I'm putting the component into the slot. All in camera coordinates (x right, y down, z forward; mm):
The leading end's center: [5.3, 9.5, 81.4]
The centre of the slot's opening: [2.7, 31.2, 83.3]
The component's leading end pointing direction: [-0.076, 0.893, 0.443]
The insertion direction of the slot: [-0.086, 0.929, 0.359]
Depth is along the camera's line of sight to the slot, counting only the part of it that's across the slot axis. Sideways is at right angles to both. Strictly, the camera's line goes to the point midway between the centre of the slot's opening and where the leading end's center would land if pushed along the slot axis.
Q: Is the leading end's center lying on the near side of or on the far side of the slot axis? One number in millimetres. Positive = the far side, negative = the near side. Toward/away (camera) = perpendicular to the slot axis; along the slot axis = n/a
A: 6.1
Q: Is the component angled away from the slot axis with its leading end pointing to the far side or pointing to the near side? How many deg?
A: far side, 5.3°
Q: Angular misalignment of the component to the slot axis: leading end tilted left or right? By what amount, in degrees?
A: 0.0°
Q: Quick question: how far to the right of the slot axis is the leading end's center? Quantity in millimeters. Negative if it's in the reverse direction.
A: 0.0
